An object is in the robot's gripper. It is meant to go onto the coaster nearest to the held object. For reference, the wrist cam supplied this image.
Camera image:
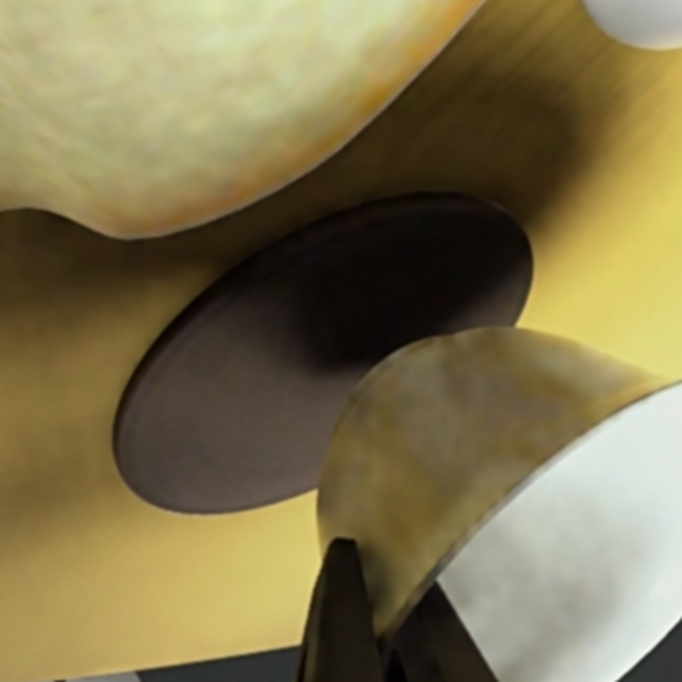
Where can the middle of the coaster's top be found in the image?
(339, 381)
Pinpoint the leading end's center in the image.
(412, 415)
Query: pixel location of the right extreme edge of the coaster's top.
(537, 256)
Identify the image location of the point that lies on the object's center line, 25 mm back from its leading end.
(489, 498)
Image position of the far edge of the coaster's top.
(390, 452)
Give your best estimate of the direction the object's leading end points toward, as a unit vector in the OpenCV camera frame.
[-0.53, -0.54, 0.65]
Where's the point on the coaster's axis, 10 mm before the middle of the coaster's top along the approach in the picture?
(362, 418)
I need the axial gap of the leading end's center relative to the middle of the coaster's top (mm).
20
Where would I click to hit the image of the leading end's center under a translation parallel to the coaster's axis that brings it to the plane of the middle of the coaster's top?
(362, 339)
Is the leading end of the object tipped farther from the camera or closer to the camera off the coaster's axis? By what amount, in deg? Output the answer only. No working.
16 degrees farther
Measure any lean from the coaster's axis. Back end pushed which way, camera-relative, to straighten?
Away from the camera.
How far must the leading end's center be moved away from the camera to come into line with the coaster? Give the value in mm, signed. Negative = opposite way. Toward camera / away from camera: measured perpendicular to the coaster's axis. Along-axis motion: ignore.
+10
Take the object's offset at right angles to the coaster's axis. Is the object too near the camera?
Yes
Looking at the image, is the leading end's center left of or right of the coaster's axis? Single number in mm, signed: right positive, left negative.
+9
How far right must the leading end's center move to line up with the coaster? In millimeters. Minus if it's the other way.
-9
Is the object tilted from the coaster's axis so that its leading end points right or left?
left
